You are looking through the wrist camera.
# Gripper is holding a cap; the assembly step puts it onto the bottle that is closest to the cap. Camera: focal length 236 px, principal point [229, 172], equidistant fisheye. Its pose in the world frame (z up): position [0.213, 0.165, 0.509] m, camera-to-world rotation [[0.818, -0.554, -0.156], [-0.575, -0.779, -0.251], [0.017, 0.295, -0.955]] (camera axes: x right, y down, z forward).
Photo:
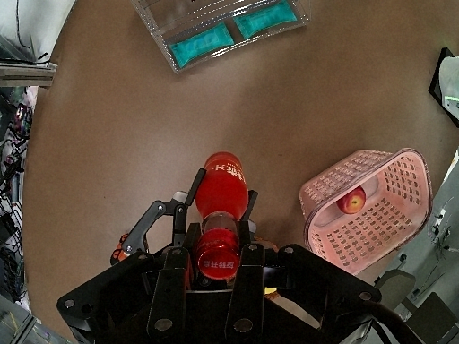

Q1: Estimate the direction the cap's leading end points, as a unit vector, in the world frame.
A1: [0.00, 0.00, -1.00]

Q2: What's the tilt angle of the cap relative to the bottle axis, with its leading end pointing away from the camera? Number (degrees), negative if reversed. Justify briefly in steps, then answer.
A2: Leading end at [219, 246]
10 mm back along its center line: [218, 255]
If it were straight, that would be at [218, 255]
The difference has a component of 0.0 px towards the camera
At about 1.27 px/mm, that's 0.0 / 1.27 = 0.0 mm
Its tail end leans asin(0.0 / 10) = 0° that way
So: 0

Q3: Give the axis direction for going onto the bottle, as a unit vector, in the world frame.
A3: [0.00, 0.00, -1.00]

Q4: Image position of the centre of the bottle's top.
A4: [220, 242]

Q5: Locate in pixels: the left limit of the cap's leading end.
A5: [197, 245]

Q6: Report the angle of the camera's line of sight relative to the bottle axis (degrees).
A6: 34 degrees

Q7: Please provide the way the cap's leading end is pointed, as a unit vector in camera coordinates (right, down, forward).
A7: [-0.01, -0.29, 0.96]

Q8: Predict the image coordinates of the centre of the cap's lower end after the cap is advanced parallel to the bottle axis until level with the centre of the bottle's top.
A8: [219, 240]
